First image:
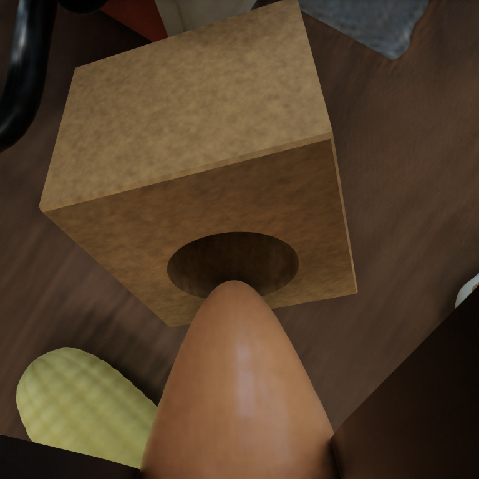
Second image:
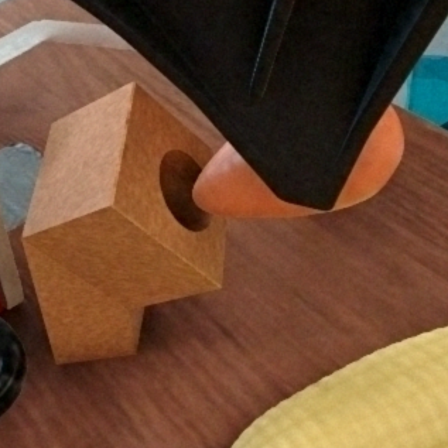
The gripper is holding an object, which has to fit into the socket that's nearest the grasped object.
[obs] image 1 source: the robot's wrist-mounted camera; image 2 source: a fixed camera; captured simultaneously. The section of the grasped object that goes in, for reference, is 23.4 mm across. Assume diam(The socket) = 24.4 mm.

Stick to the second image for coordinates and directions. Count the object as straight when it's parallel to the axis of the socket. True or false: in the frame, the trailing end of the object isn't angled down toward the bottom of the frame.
True
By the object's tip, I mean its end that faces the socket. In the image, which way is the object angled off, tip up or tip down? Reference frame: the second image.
Tip down
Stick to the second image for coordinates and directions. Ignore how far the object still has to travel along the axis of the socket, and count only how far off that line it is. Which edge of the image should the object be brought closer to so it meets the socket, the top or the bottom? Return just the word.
top
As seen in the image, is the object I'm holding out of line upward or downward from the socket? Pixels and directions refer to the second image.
downward
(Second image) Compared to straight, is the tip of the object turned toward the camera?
No
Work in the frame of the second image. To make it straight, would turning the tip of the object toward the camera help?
Yes
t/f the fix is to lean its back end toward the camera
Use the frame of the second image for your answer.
false
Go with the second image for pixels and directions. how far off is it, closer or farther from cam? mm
farther, 1.8 mm
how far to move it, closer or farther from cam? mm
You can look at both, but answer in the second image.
closer, 1.8 mm
